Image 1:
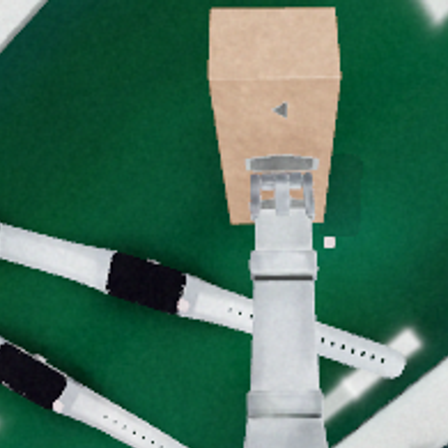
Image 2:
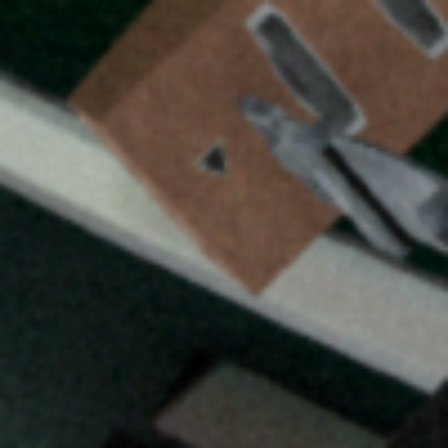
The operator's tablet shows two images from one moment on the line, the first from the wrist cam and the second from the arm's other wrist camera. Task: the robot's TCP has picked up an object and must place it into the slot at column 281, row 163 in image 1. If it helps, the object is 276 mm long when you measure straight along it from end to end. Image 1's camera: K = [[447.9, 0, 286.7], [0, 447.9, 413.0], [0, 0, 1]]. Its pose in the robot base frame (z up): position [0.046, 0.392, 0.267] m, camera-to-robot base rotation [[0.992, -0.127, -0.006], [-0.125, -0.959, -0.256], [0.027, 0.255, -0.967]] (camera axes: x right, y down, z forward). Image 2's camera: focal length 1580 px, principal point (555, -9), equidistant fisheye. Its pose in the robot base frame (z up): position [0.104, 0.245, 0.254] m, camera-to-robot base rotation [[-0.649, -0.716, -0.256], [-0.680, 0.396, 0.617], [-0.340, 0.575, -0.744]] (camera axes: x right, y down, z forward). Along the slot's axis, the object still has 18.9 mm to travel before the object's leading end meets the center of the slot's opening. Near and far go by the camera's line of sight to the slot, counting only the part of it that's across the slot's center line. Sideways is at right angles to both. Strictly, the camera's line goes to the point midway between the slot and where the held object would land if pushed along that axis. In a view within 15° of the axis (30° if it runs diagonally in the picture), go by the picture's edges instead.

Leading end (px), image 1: (281, 173)
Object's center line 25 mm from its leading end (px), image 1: (281, 236)
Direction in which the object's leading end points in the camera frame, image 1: [0.00, -0.95, 0.31]
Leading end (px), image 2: (280, 148)
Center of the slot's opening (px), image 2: (305, 75)
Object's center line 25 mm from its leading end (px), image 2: (335, 176)
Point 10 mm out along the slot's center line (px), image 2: (324, 80)
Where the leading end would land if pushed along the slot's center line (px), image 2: (247, 132)
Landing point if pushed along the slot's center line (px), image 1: (280, 129)
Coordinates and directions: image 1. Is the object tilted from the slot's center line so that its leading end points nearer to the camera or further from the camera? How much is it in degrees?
0°
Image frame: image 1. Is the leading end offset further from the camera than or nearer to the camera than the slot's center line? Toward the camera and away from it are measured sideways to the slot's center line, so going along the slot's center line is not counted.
Nearer
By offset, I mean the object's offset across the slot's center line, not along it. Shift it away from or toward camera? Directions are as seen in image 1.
Away
